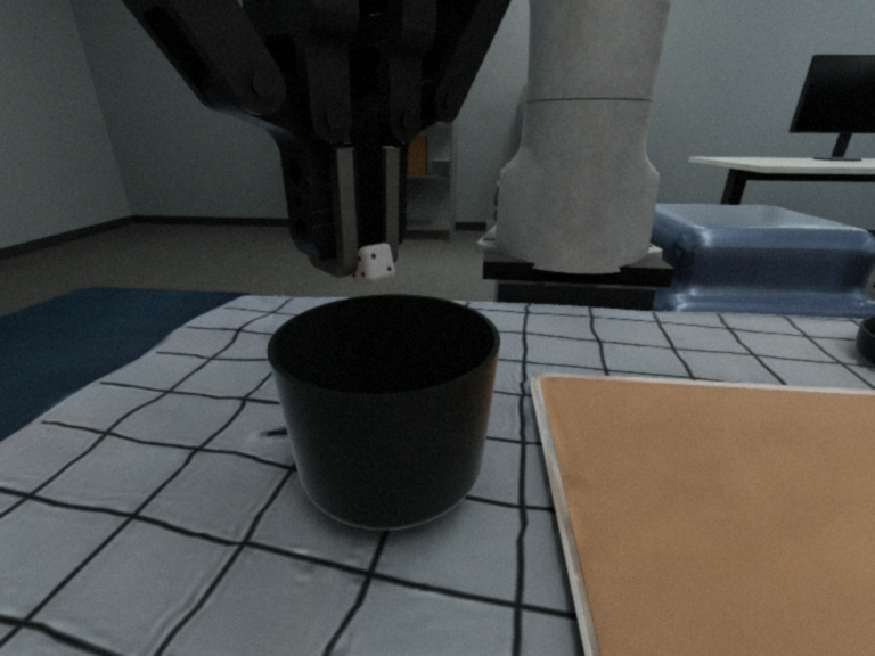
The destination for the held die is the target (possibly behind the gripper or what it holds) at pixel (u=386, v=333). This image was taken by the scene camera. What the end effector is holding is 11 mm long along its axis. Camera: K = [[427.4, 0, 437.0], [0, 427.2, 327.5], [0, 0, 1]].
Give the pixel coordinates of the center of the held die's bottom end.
(374, 280)

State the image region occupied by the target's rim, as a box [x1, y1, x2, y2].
[273, 295, 494, 393]

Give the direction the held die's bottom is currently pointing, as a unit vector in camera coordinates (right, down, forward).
[0.18, 0.96, 0.24]

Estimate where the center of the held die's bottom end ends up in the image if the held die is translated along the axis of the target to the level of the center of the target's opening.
(377, 330)

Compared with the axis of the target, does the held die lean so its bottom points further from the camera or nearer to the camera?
nearer

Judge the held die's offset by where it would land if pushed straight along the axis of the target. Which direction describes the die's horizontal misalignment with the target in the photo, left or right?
Left

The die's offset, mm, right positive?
-3 mm

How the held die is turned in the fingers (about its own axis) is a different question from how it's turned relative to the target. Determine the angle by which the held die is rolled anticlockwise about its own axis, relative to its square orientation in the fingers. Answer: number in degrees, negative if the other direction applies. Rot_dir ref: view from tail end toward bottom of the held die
0

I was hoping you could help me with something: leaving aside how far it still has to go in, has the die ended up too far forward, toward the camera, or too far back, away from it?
back

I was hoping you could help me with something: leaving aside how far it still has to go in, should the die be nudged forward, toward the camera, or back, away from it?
forward

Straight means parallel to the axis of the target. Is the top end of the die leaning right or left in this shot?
Left.
